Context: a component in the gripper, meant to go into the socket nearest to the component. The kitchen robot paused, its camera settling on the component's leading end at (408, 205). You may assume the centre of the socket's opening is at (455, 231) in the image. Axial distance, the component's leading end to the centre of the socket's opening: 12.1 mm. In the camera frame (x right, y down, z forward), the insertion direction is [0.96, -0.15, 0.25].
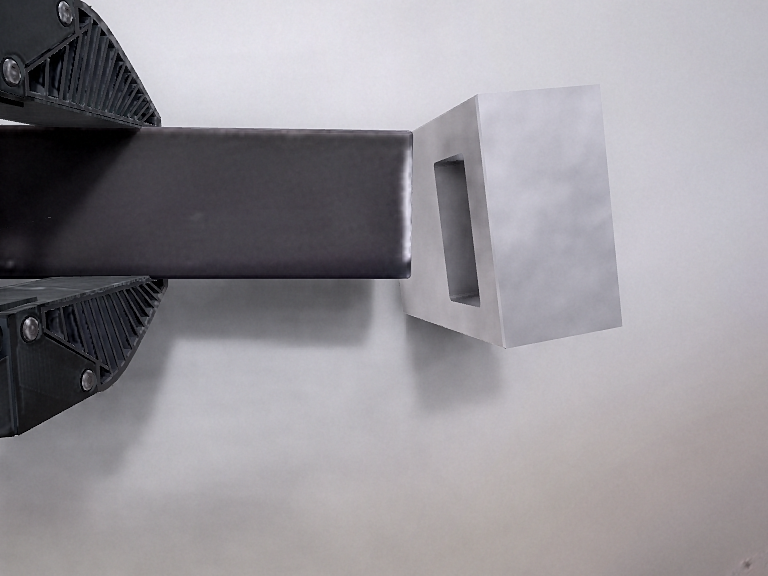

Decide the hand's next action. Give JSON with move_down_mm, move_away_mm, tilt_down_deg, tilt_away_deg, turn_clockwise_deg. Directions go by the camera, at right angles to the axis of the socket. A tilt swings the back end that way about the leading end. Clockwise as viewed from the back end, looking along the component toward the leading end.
{"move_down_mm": 9.6, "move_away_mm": -4.2, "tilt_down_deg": 8, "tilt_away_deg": -11, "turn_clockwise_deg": -4}
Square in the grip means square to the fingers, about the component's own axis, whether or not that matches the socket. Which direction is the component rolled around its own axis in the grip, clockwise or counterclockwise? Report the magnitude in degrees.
1° clockwise
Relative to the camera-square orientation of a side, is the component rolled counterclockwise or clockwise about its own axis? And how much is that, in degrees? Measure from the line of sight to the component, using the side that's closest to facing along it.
1° clockwise
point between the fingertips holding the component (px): (128, 203)
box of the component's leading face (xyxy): [404, 129, 413, 279]
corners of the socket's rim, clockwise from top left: (433, 163), (462, 152), (481, 307), (449, 300)
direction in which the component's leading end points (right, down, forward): [1.00, 0.00, 0.06]
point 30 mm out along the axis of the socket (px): (357, 245)
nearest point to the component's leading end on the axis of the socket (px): (417, 237)
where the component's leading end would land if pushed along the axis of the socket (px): (447, 200)
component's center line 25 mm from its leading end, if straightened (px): (325, 215)
